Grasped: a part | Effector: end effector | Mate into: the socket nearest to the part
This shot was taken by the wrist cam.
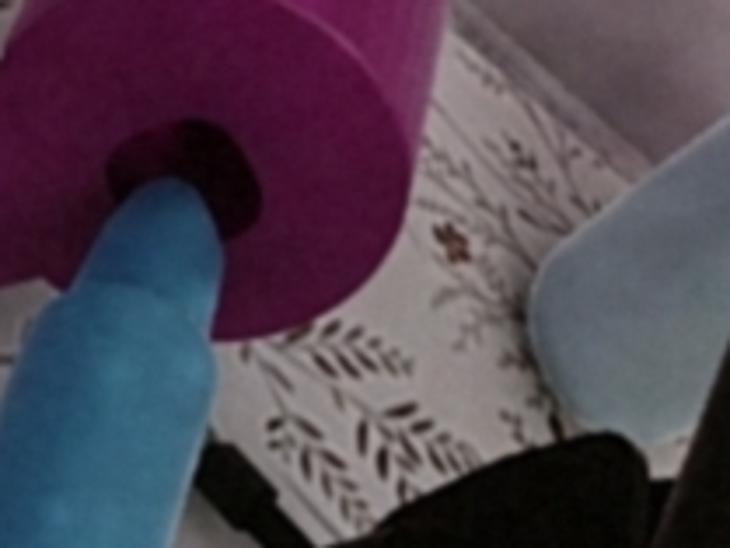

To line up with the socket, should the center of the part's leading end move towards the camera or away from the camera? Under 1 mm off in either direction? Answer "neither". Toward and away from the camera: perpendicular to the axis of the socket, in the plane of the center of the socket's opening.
Towards

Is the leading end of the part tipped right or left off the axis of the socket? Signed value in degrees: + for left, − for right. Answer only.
-2

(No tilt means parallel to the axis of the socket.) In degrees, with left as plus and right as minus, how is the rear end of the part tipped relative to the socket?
+2°

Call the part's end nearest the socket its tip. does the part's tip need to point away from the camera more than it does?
no

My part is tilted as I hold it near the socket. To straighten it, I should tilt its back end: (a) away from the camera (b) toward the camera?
a
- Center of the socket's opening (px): [183, 188]
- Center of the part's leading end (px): [173, 219]
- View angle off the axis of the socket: 42 degrees
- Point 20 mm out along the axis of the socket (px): [156, 272]
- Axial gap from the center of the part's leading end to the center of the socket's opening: 4 mm
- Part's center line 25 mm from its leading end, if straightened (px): [140, 325]
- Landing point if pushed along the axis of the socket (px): [179, 201]
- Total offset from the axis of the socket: 3 mm
